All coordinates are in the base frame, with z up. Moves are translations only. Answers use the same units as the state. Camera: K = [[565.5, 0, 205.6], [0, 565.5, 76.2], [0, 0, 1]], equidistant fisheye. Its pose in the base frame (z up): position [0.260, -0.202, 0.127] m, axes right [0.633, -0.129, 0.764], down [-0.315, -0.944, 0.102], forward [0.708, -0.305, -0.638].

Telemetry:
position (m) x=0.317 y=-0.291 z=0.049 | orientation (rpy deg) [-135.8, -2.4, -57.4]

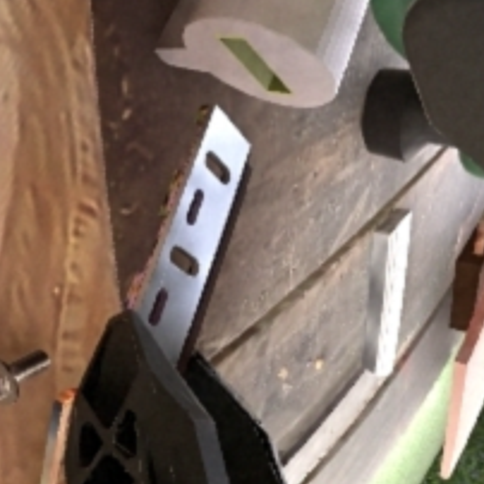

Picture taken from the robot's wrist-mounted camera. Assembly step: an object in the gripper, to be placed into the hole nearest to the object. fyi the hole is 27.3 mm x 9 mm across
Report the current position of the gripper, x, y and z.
x=0.317 y=-0.291 z=0.049
